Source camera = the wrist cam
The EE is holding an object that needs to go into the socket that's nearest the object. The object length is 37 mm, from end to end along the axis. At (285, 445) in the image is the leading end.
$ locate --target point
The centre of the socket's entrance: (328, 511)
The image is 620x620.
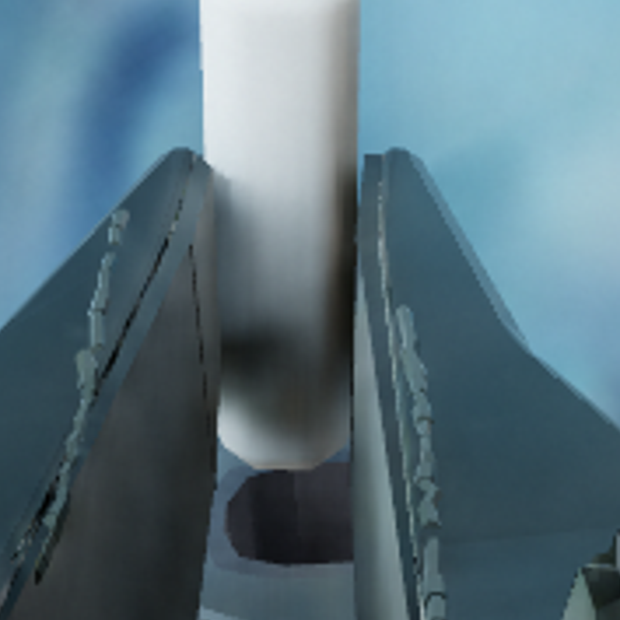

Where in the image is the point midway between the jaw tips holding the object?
(283, 127)
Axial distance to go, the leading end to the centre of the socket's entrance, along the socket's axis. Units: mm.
2.7 mm
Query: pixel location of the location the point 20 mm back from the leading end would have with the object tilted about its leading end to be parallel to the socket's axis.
(254, 143)
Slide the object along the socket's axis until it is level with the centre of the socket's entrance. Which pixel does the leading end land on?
(289, 484)
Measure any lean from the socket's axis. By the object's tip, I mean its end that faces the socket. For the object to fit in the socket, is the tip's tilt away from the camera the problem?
Yes
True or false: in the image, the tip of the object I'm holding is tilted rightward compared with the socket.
False
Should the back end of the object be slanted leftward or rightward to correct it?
It should be slanted leftward.
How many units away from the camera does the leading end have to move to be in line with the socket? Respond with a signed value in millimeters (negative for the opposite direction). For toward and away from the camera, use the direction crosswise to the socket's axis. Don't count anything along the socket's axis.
-3.4
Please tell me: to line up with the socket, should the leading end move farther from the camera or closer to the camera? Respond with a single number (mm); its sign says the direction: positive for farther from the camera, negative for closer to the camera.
-3.4
